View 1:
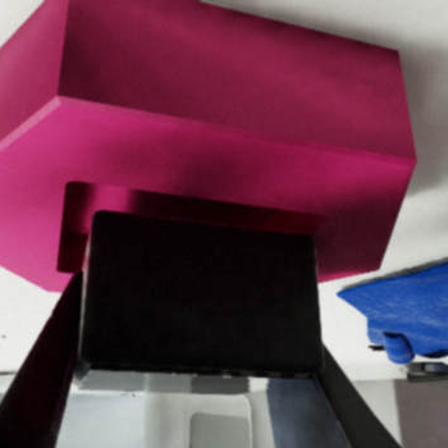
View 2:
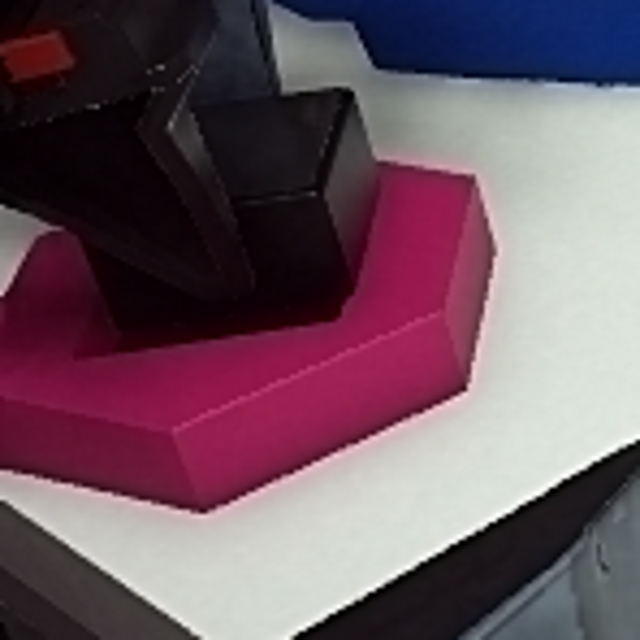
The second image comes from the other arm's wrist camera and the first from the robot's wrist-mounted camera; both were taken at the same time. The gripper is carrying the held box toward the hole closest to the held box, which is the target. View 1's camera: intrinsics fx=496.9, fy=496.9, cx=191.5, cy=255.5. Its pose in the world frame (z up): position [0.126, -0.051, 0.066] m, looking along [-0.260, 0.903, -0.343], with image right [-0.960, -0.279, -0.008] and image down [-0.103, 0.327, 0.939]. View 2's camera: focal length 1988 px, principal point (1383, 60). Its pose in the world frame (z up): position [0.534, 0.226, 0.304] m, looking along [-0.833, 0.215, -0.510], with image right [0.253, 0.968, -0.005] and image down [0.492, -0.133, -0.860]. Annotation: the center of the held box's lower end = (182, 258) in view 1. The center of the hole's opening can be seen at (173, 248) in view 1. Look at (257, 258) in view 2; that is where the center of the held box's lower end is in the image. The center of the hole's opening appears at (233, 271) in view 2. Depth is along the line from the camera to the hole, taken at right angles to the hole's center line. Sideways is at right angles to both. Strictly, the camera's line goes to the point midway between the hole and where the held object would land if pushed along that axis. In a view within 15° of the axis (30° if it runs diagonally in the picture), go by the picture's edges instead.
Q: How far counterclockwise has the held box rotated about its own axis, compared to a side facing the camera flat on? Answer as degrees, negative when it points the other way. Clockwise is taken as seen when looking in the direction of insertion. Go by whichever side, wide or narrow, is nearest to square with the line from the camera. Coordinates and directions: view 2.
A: -19
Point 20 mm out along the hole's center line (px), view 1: (171, 330)
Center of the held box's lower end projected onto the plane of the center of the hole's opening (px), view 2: (258, 259)
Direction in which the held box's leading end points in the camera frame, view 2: [0.00, 0.86, 0.51]
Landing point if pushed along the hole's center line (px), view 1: (182, 256)
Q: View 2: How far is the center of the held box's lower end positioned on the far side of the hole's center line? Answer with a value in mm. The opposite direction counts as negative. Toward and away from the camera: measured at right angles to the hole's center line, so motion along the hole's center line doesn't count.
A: 1.7
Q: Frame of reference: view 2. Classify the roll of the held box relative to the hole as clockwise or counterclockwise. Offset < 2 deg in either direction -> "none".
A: none
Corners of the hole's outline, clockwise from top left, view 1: (66, 179), (332, 216), (235, 288), (56, 272)
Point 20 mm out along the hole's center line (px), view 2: (207, 201)
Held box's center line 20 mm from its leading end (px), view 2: (233, 188)
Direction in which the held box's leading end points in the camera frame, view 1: [0.01, -0.94, 0.34]
